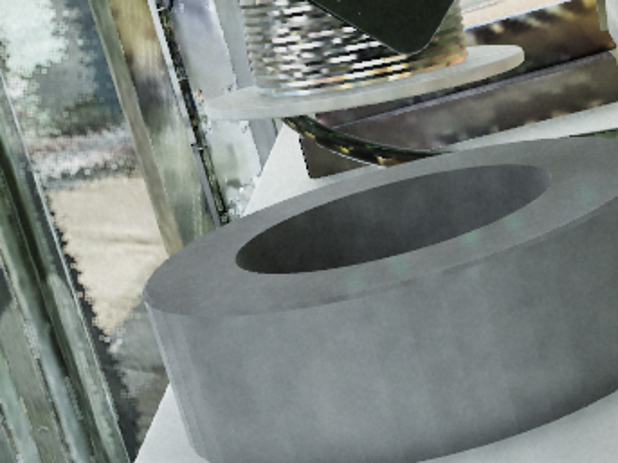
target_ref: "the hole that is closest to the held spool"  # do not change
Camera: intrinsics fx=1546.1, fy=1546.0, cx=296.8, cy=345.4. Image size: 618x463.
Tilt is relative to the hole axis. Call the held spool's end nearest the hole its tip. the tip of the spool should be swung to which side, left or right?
right
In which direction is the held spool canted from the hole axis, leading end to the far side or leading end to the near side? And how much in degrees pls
Near side, 2°
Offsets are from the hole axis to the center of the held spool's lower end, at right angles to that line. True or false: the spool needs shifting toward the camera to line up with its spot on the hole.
True
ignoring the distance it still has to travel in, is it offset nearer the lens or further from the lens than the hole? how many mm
further from the lens, 6 mm
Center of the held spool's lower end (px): x=364, y=87
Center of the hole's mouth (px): x=391, y=216
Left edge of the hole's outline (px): x=235, y=258
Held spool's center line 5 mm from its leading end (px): x=358, y=56
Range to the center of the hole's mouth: 24.9 cm
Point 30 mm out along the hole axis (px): x=342, y=32
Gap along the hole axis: 20 mm
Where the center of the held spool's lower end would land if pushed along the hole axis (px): x=395, y=207
